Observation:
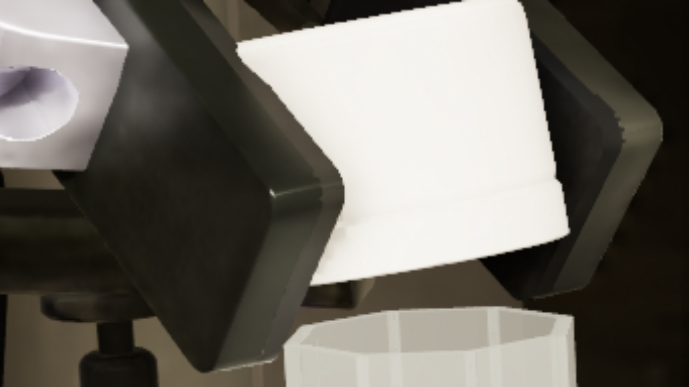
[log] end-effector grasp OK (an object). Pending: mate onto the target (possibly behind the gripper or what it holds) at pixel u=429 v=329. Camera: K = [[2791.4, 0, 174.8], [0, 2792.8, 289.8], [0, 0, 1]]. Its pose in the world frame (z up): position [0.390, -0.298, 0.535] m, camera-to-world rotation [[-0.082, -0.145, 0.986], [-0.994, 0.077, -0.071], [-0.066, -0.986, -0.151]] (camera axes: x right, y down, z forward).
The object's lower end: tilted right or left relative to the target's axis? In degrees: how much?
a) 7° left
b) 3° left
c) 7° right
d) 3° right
c

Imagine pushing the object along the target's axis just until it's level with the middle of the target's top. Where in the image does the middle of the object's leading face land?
[396, 327]

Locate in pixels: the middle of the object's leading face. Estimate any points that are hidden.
[393, 265]

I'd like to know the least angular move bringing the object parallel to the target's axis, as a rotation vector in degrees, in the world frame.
[6, -7, 0]

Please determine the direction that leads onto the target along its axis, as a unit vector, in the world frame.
[0.00, 0.00, -1.00]

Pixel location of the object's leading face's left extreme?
[217, 295]

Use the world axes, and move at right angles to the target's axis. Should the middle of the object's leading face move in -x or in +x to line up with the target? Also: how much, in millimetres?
2 mm -x

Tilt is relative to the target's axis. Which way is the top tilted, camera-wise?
Away from the camera.

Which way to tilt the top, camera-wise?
Toward the camera.

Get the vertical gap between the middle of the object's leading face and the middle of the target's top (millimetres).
6

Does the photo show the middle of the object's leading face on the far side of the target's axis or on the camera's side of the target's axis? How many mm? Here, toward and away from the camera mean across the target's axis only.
2 mm to the far side

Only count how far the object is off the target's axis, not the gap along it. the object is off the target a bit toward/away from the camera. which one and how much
away, 2 mm
